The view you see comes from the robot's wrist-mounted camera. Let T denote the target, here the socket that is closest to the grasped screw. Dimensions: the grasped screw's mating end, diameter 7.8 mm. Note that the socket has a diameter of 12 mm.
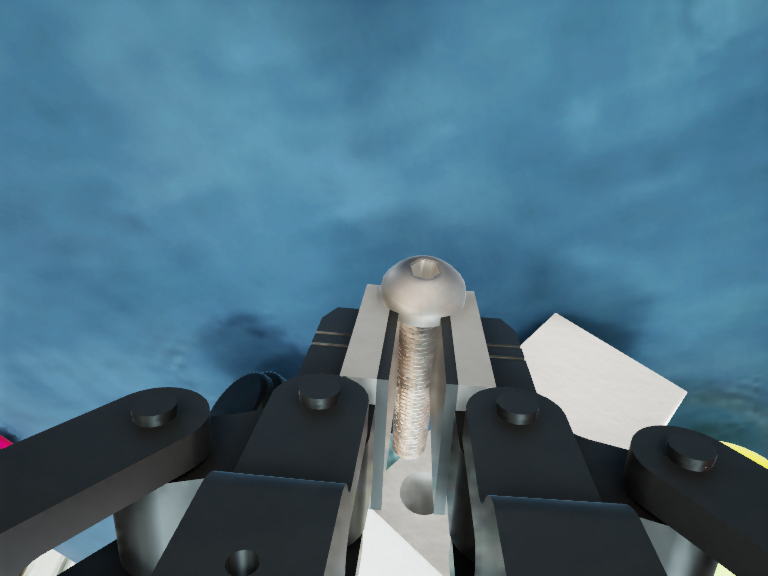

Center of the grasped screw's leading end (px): (408,446)
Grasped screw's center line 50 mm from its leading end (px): (423,288)
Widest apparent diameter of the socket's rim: 47 px
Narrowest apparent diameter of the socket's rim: 43 px
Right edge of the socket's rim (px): (446,496)
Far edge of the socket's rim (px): (425,471)
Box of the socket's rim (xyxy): [399, 471, 446, 514]
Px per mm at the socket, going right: 3.9
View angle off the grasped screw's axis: 32 degrees
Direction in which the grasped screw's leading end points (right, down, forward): [-0.02, 0.73, 0.69]

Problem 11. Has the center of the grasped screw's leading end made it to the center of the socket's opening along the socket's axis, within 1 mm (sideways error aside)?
No
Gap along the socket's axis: 24 mm
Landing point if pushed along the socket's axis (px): (403,497)

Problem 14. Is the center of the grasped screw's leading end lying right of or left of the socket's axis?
Left

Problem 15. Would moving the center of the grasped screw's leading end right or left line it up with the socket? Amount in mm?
Right, 5 mm

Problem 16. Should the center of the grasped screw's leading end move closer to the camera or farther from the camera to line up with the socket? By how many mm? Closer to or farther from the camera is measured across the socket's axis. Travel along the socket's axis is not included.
Farther, 2 mm

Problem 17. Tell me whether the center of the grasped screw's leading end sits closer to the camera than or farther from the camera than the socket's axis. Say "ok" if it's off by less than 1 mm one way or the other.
Closer

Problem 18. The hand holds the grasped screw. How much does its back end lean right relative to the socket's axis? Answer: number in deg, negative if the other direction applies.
-1
